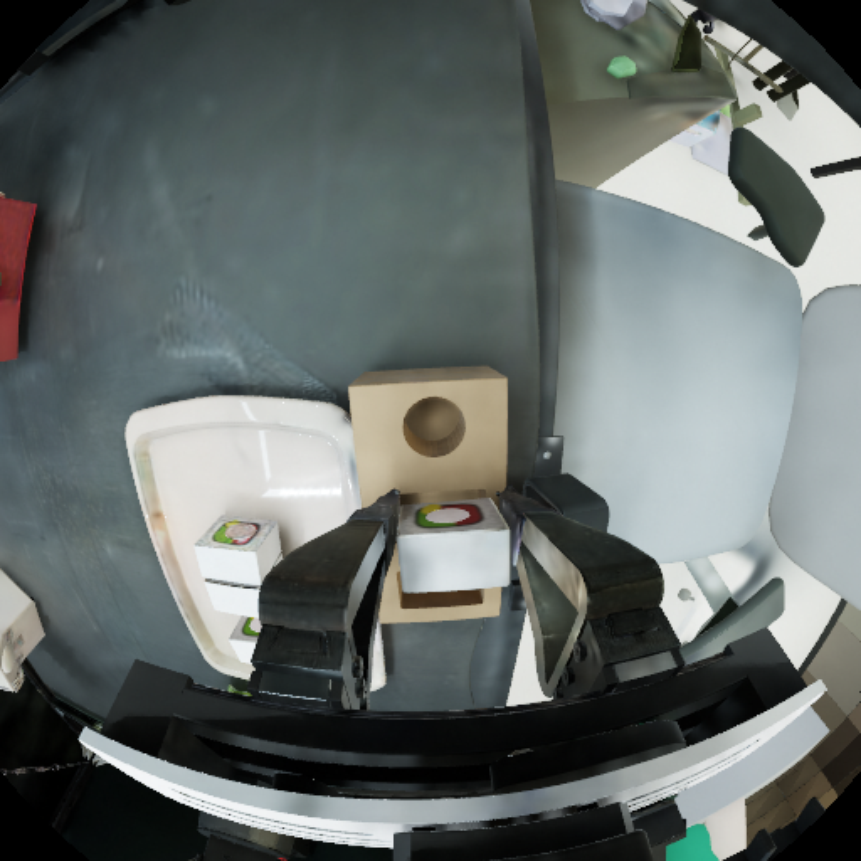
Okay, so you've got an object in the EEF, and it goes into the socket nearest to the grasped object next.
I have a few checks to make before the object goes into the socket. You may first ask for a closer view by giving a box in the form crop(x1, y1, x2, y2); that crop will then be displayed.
crop(360, 430, 560, 630)
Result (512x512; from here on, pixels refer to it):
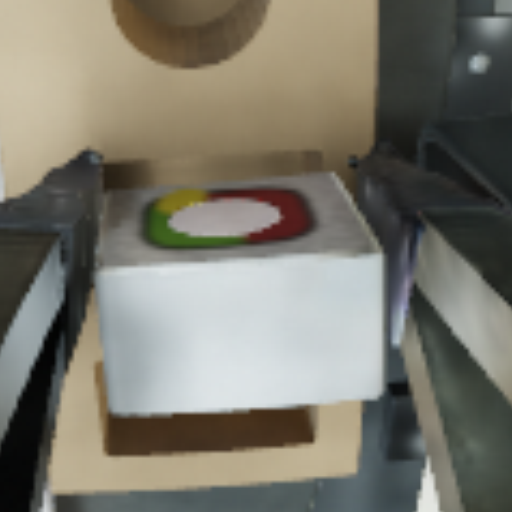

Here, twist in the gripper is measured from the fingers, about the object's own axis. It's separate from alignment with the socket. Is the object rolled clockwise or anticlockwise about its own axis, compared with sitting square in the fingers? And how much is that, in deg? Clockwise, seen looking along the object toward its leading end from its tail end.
Anticlockwise, 4°
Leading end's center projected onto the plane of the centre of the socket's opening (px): [222, 232]
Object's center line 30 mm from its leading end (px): [237, 319]
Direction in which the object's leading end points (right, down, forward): [-0.02, -0.12, 0.99]
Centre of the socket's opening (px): [200, 222]
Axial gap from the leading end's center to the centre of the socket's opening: 2.8 mm

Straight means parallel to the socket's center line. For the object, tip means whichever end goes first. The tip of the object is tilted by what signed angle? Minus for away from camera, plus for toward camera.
-9°

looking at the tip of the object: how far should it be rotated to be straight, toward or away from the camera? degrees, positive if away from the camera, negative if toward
-9°

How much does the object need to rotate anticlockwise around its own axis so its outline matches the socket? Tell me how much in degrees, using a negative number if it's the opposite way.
-1

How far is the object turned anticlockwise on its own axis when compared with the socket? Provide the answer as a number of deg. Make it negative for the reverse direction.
1
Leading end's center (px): [224, 240]
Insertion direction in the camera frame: [-0.03, -0.27, 0.96]
